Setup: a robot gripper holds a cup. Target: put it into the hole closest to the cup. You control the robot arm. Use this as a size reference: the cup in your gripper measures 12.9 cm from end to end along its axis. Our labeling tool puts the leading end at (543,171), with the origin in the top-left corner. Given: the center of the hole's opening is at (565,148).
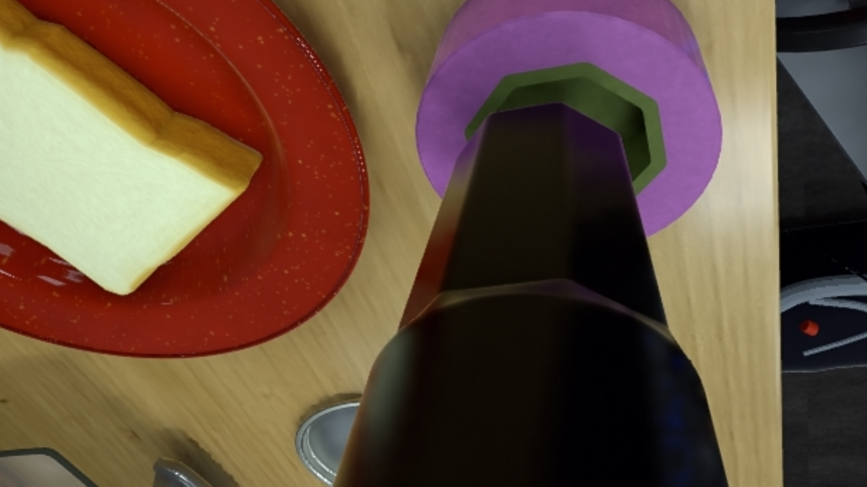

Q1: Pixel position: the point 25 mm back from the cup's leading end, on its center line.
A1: (541,230)

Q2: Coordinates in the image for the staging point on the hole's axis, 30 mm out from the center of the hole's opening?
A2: (565,210)

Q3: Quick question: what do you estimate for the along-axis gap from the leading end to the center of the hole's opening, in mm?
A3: 21

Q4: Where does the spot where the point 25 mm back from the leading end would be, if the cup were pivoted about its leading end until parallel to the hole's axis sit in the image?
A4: (540,230)

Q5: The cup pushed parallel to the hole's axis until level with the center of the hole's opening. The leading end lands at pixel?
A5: (545,130)

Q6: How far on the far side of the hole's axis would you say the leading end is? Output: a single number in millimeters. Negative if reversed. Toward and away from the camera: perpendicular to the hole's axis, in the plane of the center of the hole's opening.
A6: -7

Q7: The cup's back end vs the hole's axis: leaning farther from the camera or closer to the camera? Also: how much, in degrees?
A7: 0.2° closer
